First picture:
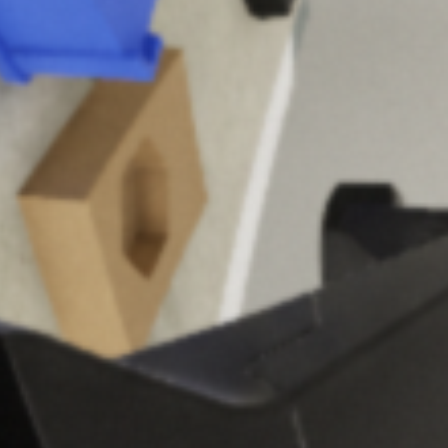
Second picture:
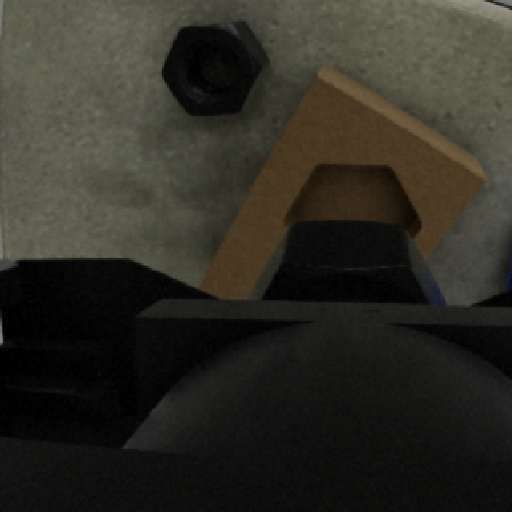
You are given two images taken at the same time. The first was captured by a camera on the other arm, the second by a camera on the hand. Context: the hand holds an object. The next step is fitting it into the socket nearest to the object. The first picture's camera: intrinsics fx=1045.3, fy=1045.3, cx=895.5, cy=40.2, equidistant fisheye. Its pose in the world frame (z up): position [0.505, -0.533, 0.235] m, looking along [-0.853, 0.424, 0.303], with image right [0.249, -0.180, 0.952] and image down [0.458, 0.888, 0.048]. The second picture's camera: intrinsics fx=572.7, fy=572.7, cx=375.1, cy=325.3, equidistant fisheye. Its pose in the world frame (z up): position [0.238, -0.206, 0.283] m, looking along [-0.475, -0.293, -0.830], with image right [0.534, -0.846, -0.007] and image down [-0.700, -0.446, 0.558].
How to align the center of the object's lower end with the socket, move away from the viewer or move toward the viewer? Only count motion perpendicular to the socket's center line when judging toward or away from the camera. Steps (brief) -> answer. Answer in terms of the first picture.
The first picture: leading end at (334, 253), socket at (146, 208)
The second picture: leading end at (346, 298), socket at (352, 222)
Let g be the gap along the axis, d the offset away from the first picture's camera, and s the offset downward in the first picture
s ≈ 13.7 mm
In the first picture it looks 82.6 mm out along the axis: 0.92 g + 0.39 d - 0.01 s = 82.6
In the second picture it looks 0.7 mm across the axis (right is positive): -0.9 d - 0.44 s = 0.7
Solving: g = 93.1 mm, d = -7.5 mm
So: away
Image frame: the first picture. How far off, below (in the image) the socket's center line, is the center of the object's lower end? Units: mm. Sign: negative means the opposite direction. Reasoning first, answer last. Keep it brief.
Leading end at (334, 253), socket at (146, 208)
Gap along the axis ≈ 92.9 mm
Pushed straight in, it lands at (139, 238)
Its miss has a component of 31.5 px toward the bottom of the picture
Scale that way ≈ 2.3 px/mm
Offset = 31.5 / 2.3 = 13.7 mm
So: 13.7
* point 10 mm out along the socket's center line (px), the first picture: (165, 209)
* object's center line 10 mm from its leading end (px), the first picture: (356, 254)
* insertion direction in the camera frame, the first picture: [-0.95, -0.05, -0.30]
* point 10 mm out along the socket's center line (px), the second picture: (351, 231)
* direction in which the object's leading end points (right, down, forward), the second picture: [-0.02, -0.58, 0.82]
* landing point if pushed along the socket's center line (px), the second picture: (357, 191)
